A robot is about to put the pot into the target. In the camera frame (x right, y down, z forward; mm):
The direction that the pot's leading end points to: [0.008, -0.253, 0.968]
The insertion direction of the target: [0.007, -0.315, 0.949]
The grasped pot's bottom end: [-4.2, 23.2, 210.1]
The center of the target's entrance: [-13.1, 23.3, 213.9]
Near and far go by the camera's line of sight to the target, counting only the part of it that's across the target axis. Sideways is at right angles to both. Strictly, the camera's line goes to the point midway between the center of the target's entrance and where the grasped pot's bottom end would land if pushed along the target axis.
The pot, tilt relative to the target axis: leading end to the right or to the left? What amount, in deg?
0°
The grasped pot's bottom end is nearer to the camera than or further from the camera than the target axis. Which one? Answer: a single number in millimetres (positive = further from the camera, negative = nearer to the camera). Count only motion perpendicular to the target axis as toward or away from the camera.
-2
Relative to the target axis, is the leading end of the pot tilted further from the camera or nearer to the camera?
further
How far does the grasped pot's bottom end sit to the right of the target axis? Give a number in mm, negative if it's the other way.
9
